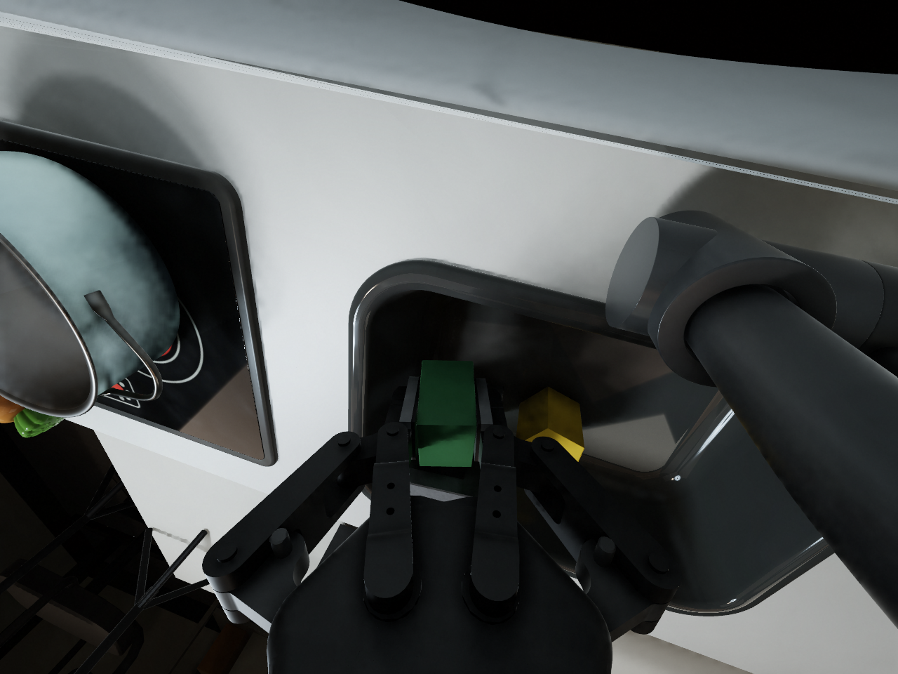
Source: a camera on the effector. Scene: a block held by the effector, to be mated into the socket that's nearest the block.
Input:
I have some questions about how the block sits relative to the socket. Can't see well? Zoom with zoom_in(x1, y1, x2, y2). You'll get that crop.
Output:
zoom_in(350, 340, 540, 530)
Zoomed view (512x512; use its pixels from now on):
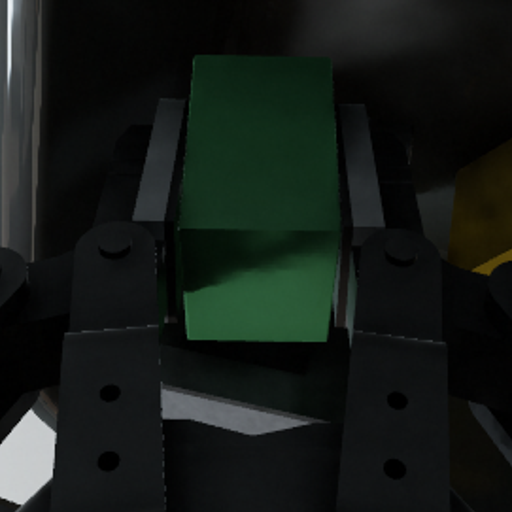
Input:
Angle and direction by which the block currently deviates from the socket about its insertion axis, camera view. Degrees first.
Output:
13.2° counterclockwise
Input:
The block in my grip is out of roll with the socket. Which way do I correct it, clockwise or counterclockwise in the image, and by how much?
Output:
Clockwise, by 13.2°.
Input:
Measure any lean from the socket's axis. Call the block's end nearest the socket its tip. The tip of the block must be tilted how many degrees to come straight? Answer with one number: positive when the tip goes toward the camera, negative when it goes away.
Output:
+11.8°
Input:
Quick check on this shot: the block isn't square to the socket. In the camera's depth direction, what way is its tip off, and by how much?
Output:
Away from the camera, 11.8°
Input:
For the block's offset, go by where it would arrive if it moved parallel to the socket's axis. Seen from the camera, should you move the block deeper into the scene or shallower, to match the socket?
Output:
Deeper
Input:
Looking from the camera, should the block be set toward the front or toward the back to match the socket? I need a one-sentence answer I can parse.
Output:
It should be set toward the back.
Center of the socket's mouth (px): (257, 278)
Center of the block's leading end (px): (258, 250)
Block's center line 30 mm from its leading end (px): (261, 158)
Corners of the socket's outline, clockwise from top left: (218, 199), (341, 222), (305, 375), (159, 344)
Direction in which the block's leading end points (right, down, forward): [-0.02, 0.74, 0.67]
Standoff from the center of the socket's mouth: 10.0 mm
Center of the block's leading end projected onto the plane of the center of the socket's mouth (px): (257, 285)
